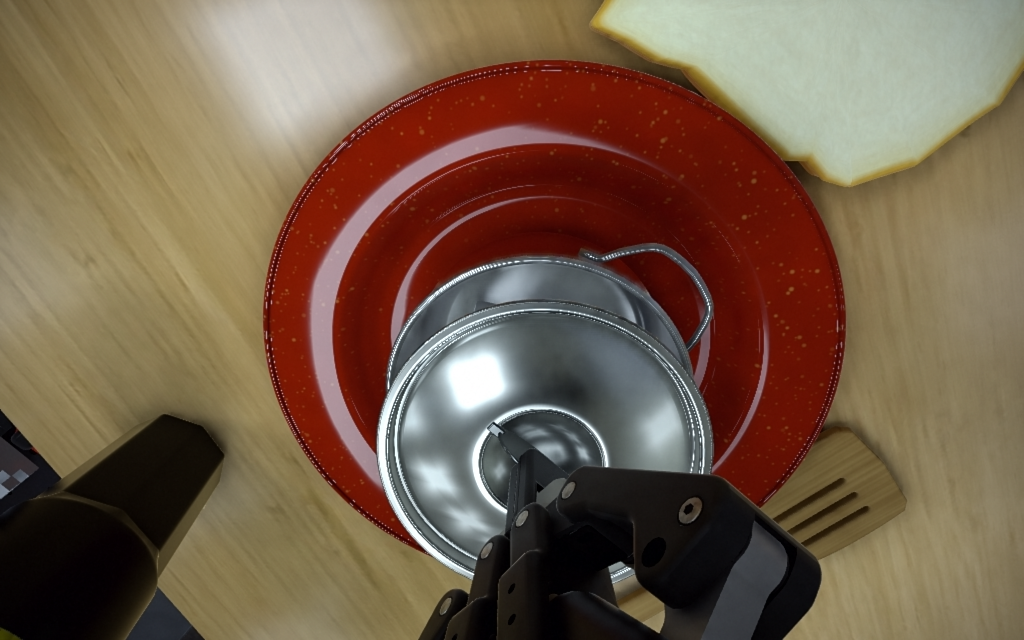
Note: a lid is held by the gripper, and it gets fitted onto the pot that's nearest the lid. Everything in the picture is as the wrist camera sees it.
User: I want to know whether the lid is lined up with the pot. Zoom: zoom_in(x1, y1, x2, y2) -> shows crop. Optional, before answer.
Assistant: zoom_in(220, 90, 770, 640)
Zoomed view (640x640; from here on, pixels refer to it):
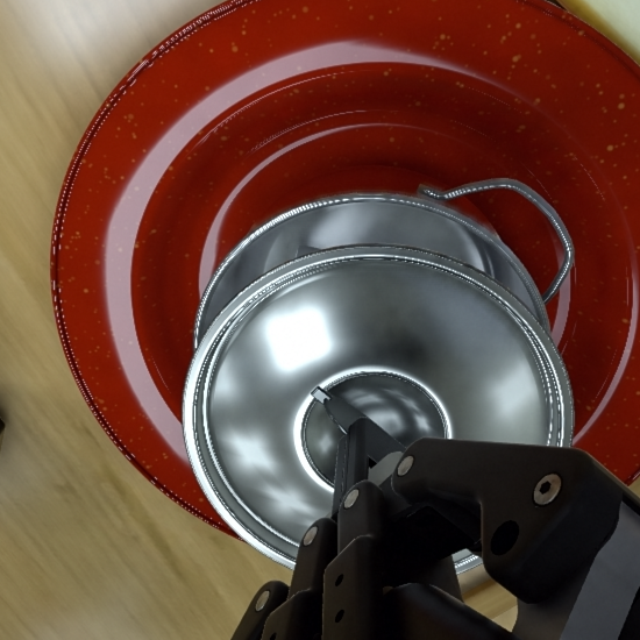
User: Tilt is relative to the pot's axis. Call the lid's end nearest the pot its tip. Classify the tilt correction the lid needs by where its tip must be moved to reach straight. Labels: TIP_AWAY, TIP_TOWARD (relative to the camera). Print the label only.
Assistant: TIP_TOWARD
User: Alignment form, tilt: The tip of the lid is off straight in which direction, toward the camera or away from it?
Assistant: The tip is off straight by 6° away from the camera.
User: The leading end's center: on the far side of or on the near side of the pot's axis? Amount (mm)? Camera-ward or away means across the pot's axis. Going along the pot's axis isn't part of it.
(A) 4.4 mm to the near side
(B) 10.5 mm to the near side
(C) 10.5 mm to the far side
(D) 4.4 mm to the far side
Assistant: C
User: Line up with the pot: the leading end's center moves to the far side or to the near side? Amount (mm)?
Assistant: near side, 10.5 mm
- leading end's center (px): (374,422)
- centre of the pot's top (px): (369,366)
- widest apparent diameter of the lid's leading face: 352 px
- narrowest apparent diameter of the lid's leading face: 309 px
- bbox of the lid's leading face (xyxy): [200, 254, 552, 564]
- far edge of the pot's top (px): (367,505)
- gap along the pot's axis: 16.5 mm
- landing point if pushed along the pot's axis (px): (375,392)
